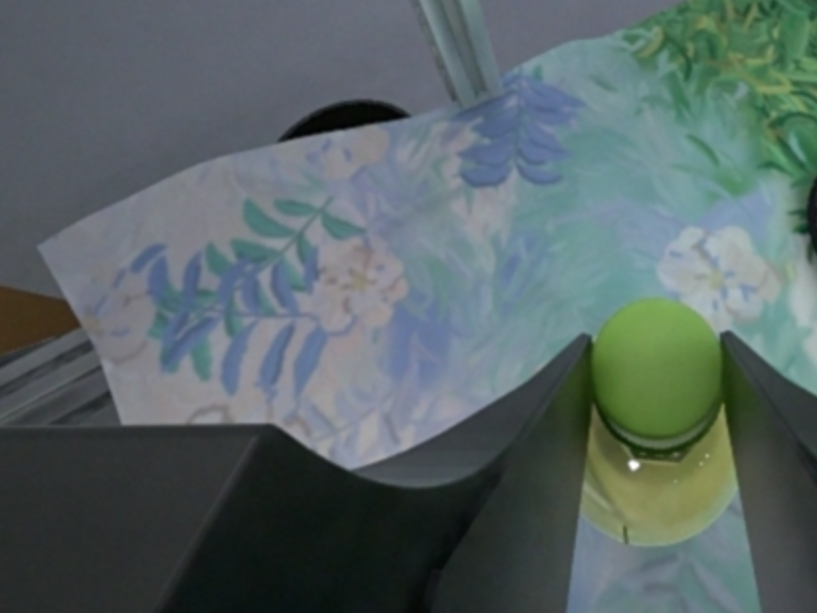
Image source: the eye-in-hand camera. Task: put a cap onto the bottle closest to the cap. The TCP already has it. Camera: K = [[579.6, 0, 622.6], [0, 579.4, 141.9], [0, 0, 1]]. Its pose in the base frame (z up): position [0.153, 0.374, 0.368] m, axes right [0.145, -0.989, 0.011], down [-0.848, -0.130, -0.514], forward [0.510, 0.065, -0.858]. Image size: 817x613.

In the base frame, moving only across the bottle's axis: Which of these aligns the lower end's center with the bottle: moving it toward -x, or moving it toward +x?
-x

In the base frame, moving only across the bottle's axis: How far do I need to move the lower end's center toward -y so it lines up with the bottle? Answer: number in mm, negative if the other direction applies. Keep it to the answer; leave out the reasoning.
1.2

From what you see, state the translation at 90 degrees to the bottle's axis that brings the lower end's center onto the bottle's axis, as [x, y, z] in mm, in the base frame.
[-4.8, -1.2, 0.0]

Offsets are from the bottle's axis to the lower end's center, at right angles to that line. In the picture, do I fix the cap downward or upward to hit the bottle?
Fix it downward in the picture.

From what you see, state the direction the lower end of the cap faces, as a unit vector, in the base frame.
[0.00, -0.08, -1.00]

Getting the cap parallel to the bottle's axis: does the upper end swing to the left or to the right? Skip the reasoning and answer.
right

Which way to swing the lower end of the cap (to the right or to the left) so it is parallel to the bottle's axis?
left

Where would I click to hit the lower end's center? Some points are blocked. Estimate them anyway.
(657, 379)

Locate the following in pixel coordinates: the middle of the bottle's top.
(659, 403)

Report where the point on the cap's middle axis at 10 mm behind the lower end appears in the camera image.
(657, 372)

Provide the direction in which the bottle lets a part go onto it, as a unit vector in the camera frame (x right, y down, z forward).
[-0.01, 0.51, 0.86]

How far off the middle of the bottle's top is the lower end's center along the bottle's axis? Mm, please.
Unclear when looking along the axis: roughly 1 to 18 mm. A side view would help.

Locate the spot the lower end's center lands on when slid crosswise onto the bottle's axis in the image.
(660, 401)

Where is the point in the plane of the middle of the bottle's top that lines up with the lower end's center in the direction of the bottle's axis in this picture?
(656, 382)
